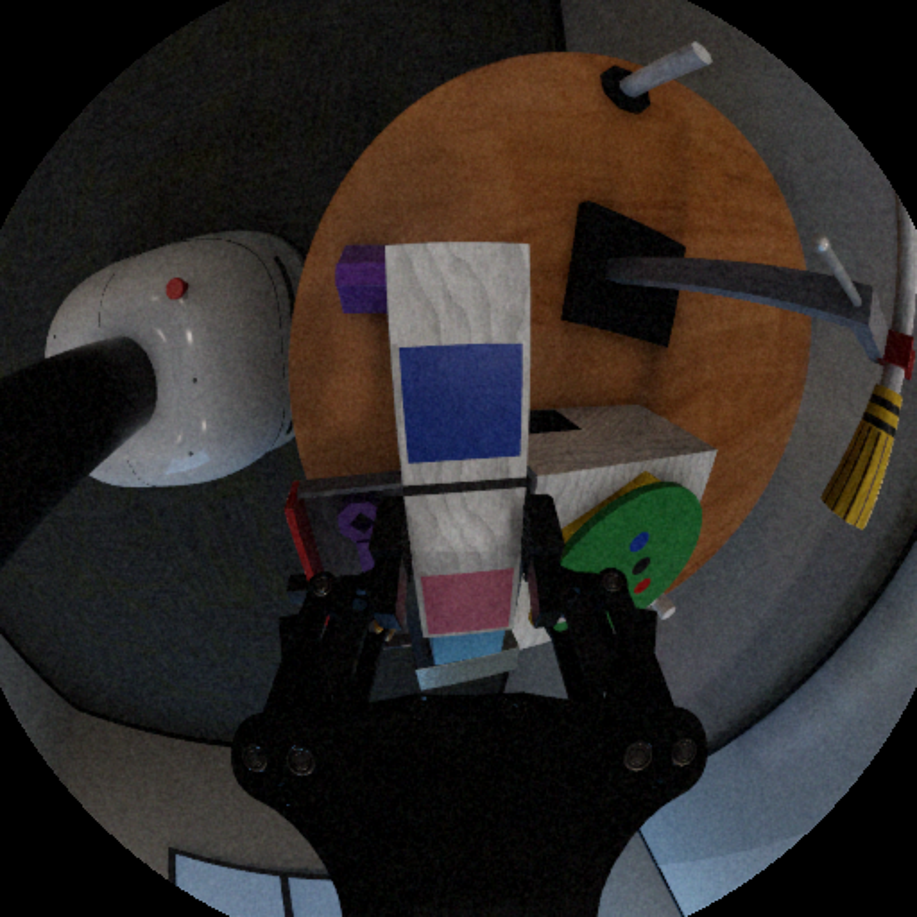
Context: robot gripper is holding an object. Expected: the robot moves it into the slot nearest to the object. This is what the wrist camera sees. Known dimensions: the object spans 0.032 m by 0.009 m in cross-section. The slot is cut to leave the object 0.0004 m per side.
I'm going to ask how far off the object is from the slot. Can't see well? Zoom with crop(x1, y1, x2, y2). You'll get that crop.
crop(240, 340, 780, 880)
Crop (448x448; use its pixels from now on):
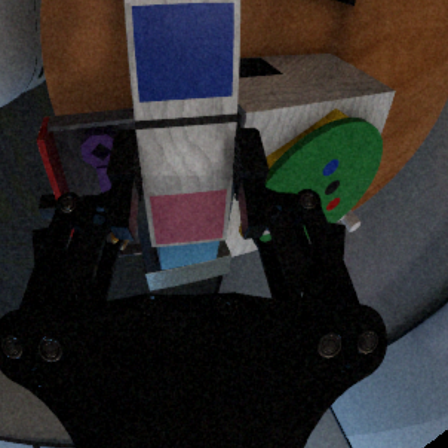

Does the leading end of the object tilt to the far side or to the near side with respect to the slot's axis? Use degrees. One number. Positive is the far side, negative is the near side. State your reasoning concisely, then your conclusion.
If it were straight, the object would be seen about 35° from end-on
It's seen about 40° from end-on
Its rear end leans 40 - 35 = 5° to the far side, so its leading end points to the near side
=> -5

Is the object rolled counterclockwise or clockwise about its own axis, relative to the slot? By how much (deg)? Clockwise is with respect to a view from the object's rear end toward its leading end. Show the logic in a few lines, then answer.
Across its leading end, its midline runs from [151, 239] to [224, 232]
Matched to the slot, that would run from [152, 243] to [223, 228]
So it's rolled about 8° clockwise
=> 8 deg clockwise

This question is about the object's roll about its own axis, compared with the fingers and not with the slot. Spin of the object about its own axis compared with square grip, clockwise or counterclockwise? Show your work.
Across its leading end, its midline runs from [151, 239] to [224, 232]
Square in the fingers, that would run from [151, 236] to [225, 235]
So it's rolled about 6° counterclockwise
=> counterclockwise

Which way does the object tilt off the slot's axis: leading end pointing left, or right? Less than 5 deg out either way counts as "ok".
ok

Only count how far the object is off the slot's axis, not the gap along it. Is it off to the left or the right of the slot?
right

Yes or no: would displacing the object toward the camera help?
No

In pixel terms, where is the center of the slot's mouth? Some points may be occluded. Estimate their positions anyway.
[182, 249]

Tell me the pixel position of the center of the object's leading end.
[188, 236]

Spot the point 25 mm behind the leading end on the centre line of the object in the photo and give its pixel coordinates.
[187, 195]

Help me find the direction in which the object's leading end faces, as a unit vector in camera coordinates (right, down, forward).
[0.03, 0.92, 0.39]

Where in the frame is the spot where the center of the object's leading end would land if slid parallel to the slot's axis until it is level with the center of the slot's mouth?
[188, 279]
